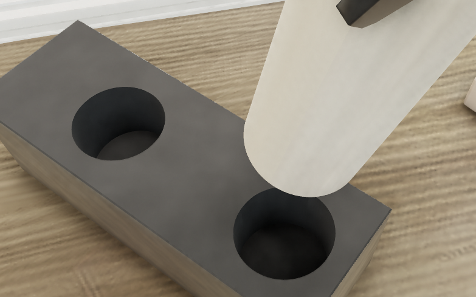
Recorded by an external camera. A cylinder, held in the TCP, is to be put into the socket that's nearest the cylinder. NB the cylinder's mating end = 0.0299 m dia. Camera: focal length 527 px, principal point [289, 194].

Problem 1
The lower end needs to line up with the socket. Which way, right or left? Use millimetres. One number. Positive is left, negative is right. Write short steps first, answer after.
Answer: Lower end at [303, 140], socket at [284, 231]
Gap along the axis ≈ 37.5 mm
Pushed straight in, it lands at [297, 212]
Its miss has a component of 12.1 px right
Scale that way ≈ 3.33 px/mm
Offset = 12.1 / 3.33 = 3.6 mm
=> 3.6
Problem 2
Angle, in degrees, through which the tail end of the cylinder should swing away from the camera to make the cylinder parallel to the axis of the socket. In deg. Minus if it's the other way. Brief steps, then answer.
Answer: Lower end at [303, 140]
30 mm back along its center line: [343, 68]
If it were straight, that would be at [311, 49]
The difference has a component of 14.3 px closer to the camera
At about 3.87 px/mm, that's 14.3 / 3.87 = 3.7 mm
Its tail end leans asin(3.7 / 30) = 7° that way, so its lower end points farther from the camera
=> 7
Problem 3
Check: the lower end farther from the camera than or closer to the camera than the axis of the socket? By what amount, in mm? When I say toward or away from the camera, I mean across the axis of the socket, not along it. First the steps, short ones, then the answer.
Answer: Lower end at [303, 140], socket at [284, 231]
Gap along the axis ≈ 37.5 mm
Pushed straight in, it lands at [297, 212]
Its miss has a component of 19.3 px farther from the camera
Scale that way ≈ 2.98 px/mm
Offset = 19.3 / 2.98 = 6.5 mm
=> Farther, 6.5 mm
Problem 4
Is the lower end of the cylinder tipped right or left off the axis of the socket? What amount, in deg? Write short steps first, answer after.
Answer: Lower end at [303, 140]
30 mm back along its center line: [343, 68]
If it were straight, that would be at [311, 49]
The difference has a component of 33.1 px right
At about 5.24 px/mm, that's 33.1 / 5.24 = 6.3 mm
Its tail end leans asin(6.3 / 30) = 12° that way, so its lower end points left
=> Left, 12°
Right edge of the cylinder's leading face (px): [361, 150]
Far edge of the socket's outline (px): [287, 186]
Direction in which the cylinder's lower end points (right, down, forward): [-0.23, 0.36, 0.90]
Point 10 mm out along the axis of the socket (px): [285, 215]
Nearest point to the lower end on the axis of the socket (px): [287, 161]
